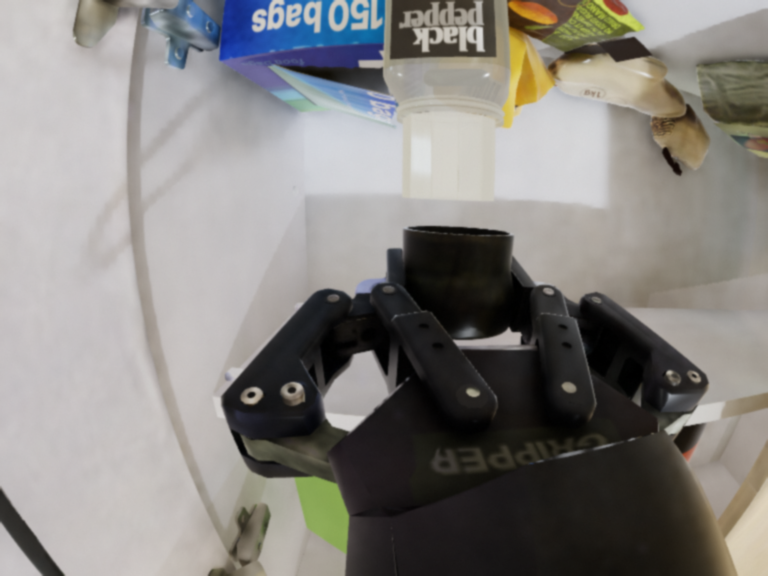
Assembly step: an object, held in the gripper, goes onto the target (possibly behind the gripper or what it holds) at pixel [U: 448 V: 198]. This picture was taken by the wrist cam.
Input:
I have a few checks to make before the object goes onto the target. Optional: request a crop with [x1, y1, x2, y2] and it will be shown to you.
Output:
[370, 140, 610, 380]
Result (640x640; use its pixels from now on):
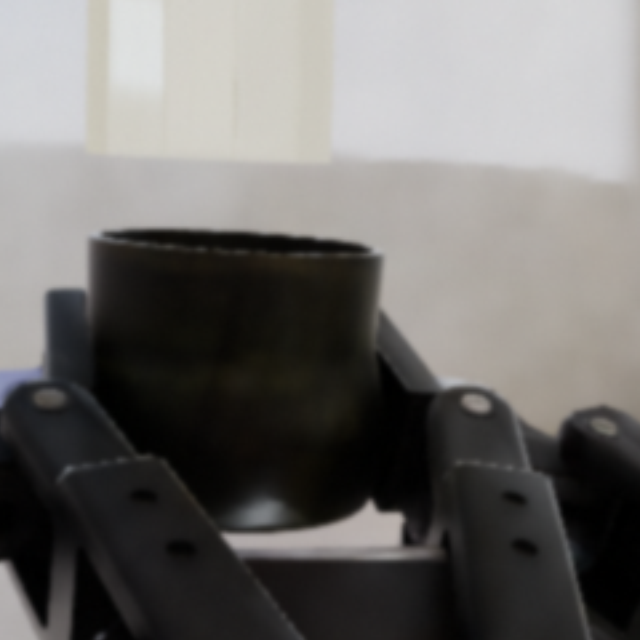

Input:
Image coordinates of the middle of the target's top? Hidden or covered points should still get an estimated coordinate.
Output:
[209, 155]

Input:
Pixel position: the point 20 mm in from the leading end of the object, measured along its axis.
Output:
[230, 364]

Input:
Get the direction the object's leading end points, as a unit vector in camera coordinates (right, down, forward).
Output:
[0.01, -0.97, -0.24]

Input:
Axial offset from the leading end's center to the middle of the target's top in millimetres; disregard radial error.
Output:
12 mm

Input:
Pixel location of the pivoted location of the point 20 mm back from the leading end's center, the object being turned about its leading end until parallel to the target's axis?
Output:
[230, 363]

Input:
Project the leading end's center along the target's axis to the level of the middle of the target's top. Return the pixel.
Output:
[239, 159]

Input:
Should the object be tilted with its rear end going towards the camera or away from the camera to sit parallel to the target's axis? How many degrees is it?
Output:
2° away

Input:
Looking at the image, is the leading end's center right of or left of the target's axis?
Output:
Right

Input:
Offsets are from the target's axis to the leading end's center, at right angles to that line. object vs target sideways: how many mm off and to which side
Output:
5 mm, right
